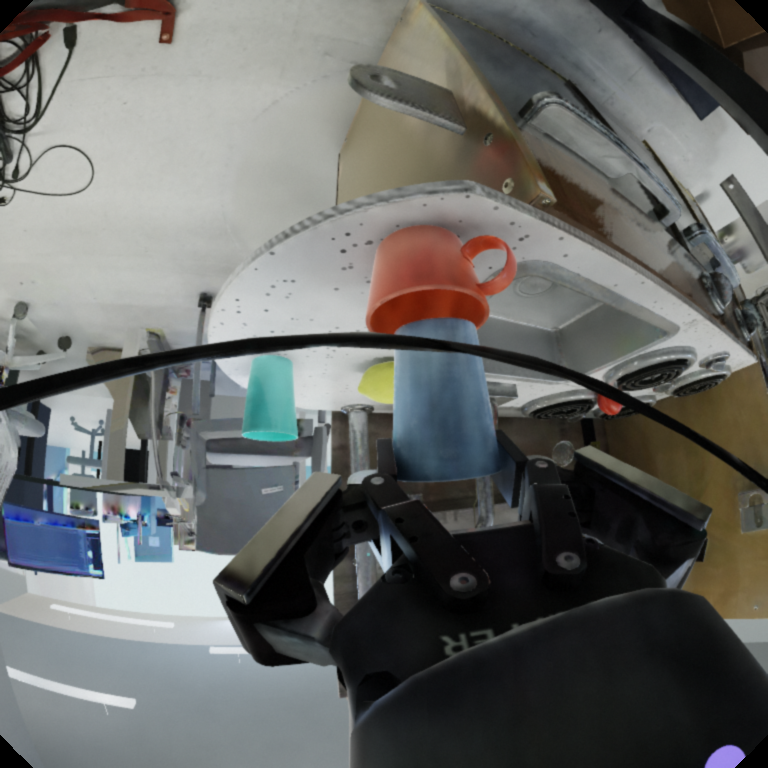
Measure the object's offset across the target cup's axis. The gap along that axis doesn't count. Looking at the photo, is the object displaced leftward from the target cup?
No
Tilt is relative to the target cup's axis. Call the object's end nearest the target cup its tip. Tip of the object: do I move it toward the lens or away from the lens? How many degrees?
Away from the lens, 10°
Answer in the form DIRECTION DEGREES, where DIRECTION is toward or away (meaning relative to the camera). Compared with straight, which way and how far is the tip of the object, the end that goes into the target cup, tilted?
toward 10
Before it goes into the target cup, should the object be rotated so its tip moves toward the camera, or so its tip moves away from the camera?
It should be rotated so its tip moves away from the camera.
